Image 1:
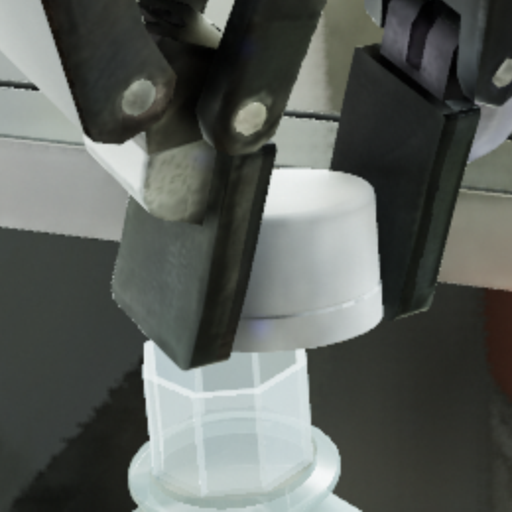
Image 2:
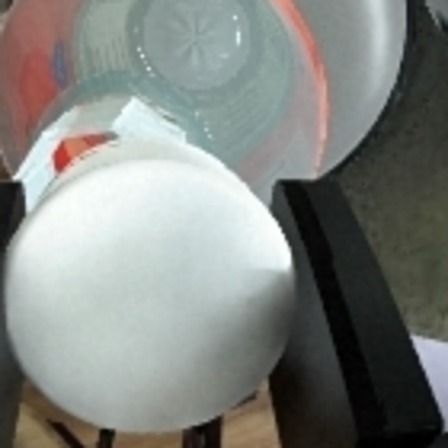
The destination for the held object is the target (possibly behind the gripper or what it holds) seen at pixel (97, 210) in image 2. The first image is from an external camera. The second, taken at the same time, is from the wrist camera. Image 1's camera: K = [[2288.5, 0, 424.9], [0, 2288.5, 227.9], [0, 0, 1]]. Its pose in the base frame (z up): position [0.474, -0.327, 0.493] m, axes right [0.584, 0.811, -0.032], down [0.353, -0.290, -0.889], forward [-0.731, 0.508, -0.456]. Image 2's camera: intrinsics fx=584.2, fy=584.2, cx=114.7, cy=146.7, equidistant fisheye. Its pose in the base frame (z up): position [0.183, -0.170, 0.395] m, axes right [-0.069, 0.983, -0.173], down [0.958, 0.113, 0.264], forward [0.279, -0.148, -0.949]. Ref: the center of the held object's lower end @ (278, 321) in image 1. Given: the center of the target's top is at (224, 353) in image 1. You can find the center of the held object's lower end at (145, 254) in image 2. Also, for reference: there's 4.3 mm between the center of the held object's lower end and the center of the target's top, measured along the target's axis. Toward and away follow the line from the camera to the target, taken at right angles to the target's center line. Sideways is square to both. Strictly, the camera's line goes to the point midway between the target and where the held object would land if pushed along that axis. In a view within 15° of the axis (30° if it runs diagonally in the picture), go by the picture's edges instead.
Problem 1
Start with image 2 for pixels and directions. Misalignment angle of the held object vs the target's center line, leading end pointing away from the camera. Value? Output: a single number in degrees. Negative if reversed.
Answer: 12

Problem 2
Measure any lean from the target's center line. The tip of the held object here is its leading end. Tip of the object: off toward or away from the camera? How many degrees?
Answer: Away, 12°

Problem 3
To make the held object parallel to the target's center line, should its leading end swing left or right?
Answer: right

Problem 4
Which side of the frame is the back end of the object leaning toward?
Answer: Right

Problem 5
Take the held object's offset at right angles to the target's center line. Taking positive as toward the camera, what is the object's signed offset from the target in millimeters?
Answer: -1.3 mm

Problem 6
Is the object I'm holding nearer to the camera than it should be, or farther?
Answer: It's farther than it should be.

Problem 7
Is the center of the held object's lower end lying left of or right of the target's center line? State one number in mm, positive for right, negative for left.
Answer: 8.3

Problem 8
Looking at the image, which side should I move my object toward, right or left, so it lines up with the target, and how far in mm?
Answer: Left, 8.3 mm
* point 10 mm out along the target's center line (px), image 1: (219, 294)
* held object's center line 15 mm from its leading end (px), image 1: (272, 224)
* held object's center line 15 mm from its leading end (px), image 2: (146, 293)
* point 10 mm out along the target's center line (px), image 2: (80, 240)
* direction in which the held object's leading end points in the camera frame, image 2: [0.04, -0.09, 0.99]
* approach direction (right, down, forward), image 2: [0.17, -0.26, 0.95]
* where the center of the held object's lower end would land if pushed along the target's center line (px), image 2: (149, 241)
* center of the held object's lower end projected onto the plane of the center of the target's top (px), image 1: (280, 346)

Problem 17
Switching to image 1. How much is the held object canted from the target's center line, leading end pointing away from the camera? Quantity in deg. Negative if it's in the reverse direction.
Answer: -13
